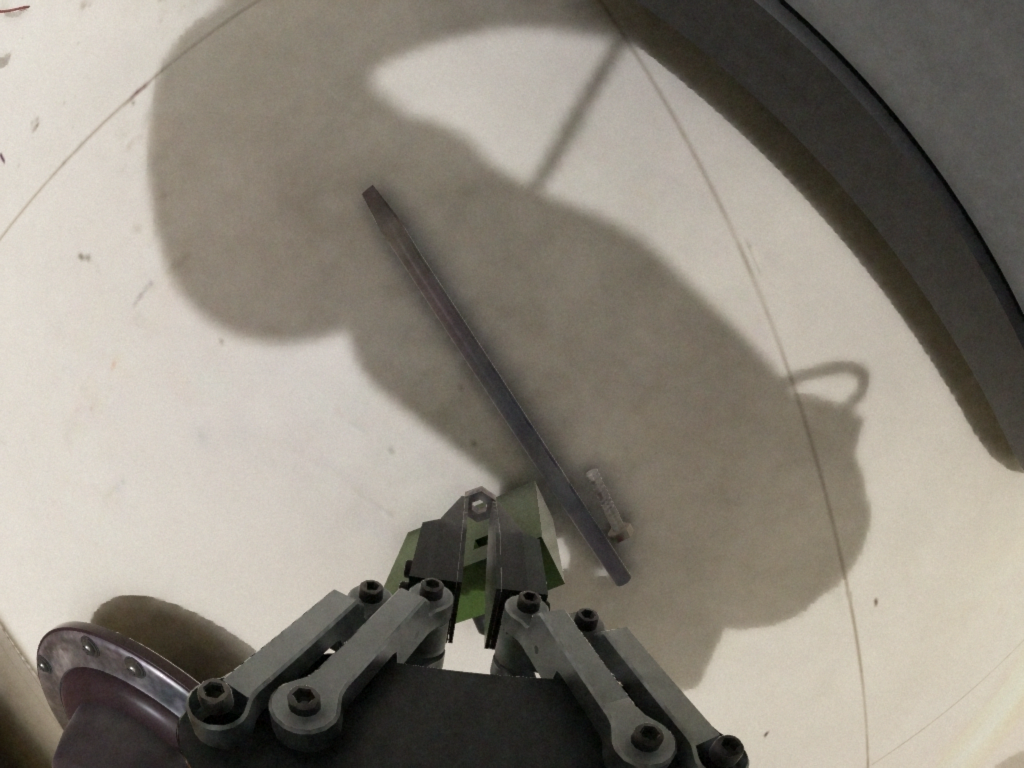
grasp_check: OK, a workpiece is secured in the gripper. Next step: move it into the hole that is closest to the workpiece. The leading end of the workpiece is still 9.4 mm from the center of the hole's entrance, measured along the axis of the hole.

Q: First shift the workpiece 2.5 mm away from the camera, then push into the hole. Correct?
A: Not yet. Tilt the workpiece's back end 7° away from the camera, pivoting on its leading end. Then make that move, and push it straight in.
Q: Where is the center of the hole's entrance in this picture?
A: (494, 536)
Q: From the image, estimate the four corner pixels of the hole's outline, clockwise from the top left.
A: (474, 539), (515, 523), (516, 533), (473, 549)
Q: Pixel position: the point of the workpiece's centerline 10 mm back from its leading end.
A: (474, 493)
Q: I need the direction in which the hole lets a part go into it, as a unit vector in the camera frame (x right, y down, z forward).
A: [0.41, 0.90, 0.14]
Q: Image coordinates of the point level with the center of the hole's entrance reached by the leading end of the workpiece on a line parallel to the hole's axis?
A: (496, 538)
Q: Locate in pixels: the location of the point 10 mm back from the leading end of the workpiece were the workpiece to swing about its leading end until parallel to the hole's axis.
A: (473, 492)
